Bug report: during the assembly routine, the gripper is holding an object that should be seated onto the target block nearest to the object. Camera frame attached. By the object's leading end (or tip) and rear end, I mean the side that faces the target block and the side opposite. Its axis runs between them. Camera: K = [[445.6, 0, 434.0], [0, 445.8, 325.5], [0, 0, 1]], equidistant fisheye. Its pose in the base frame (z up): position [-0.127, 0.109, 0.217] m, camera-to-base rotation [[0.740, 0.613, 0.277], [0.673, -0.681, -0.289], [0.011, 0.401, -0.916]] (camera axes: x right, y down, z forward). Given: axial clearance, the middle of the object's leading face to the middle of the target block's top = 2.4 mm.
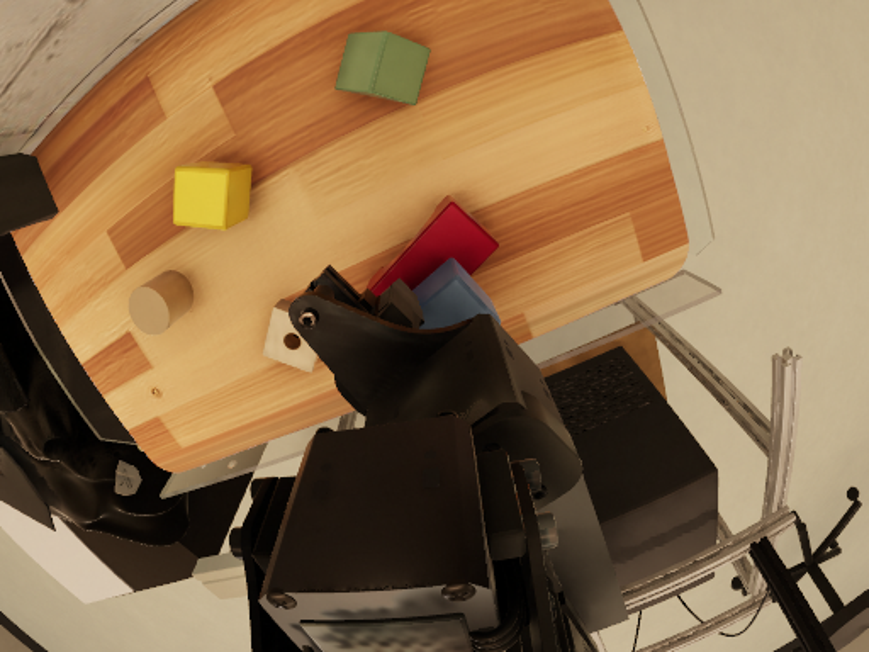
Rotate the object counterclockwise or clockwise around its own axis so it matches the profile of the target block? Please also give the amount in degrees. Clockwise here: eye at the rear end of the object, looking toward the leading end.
Counterclockwise, 6°
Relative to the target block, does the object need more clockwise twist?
No.
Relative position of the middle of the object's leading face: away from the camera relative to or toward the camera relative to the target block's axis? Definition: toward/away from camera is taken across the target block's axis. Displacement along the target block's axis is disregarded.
Away
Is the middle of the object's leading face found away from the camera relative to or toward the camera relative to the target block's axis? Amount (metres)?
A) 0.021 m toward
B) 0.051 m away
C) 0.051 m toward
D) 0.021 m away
D
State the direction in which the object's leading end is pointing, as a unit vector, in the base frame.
[-0.02, -0.02, -1.00]
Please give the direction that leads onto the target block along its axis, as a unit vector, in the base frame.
[0.00, 0.00, -1.00]
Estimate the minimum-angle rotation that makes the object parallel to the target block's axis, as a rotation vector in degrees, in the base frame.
[1, -1, 0]
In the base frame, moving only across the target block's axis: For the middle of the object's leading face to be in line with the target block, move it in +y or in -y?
+y
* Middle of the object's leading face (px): (422, 320)
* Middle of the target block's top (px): (429, 273)
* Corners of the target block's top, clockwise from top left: (451, 200), (501, 246), (409, 339), (360, 300)
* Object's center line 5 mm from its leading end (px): (422, 324)
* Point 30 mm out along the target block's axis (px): (429, 296)
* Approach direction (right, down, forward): [-0.01, -0.40, 0.92]
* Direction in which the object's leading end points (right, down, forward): [-0.04, -0.40, 0.92]
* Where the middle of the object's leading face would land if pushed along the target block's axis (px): (422, 318)
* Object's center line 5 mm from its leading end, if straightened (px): (421, 324)
